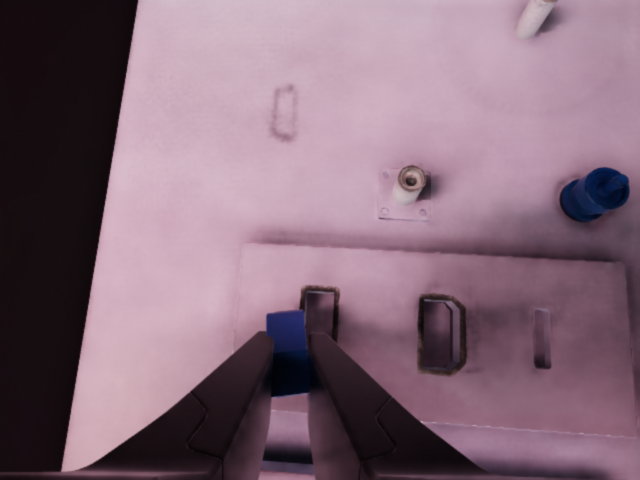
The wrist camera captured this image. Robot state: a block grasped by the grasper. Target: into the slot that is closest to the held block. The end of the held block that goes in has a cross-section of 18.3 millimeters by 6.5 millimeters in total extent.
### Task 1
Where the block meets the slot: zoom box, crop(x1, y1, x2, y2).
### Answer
crop(210, 260, 410, 460)
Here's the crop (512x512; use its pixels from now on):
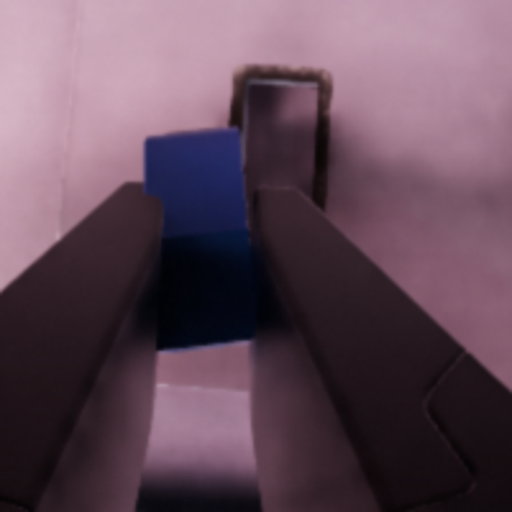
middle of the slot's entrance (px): (276, 168)
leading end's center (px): (202, 212)
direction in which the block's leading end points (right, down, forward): [-0.07, -0.02, 1.00]
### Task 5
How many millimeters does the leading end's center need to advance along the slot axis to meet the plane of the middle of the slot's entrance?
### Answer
Can't tell exactly when looking along the axis: roughly 3 to 17 mm. A look from the side would help.
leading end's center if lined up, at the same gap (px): (273, 167)
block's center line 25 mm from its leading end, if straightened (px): (172, 220)
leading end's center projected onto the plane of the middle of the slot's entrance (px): (209, 210)
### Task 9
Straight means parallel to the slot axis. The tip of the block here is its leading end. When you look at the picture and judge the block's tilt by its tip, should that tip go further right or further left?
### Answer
The tip should go further right.
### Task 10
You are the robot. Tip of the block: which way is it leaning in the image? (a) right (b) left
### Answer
b
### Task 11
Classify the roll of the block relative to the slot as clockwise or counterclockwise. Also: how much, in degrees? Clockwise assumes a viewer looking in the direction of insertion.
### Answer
counterclockwise, 9°
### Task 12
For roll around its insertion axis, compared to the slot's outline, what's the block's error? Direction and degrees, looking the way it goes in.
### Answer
Counterclockwise 9°
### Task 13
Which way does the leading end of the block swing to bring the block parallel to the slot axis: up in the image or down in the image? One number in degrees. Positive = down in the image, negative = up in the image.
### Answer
+13
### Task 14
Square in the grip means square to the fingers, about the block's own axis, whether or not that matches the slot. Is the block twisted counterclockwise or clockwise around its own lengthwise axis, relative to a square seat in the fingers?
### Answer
counterclockwise
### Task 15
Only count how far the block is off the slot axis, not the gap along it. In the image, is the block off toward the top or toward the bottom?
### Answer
Bottom
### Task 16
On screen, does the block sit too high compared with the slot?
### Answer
No
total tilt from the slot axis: 14°
